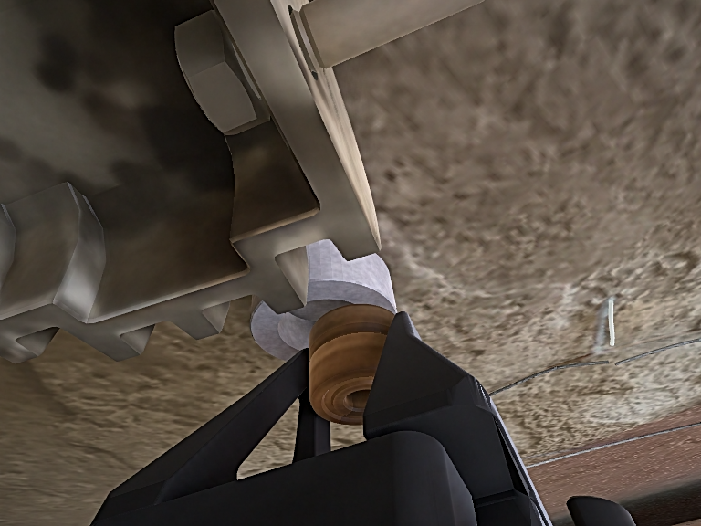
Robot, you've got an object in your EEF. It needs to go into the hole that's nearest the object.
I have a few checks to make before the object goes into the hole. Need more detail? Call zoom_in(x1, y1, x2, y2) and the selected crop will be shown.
zoom_in(170, 130, 480, 440)
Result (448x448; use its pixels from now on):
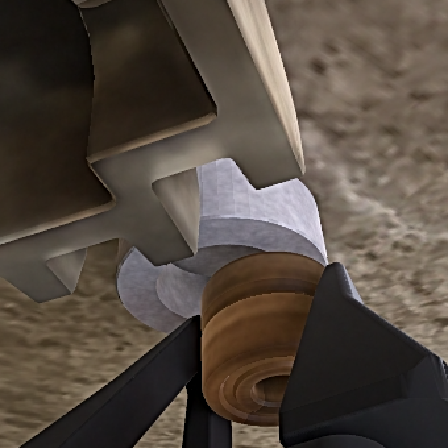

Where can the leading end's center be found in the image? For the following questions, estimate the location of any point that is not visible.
(269, 294)

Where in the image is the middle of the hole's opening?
(224, 286)

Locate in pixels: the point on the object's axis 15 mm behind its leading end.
(275, 346)

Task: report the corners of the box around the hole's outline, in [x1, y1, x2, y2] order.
[156, 244, 290, 322]

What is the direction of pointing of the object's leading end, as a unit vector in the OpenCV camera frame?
[-0.08, -0.67, 0.74]

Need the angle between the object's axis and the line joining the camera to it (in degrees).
52

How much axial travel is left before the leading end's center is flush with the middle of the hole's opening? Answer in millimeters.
7 mm

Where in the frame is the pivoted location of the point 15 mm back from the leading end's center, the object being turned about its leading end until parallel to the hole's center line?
(275, 349)

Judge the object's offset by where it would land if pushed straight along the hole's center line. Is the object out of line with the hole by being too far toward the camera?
Yes

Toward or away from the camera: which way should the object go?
Away from the camera

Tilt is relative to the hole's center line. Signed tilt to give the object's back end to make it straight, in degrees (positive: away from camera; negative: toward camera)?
+5°

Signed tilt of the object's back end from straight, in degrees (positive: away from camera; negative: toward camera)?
-5°

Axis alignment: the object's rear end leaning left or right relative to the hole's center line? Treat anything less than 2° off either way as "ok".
ok
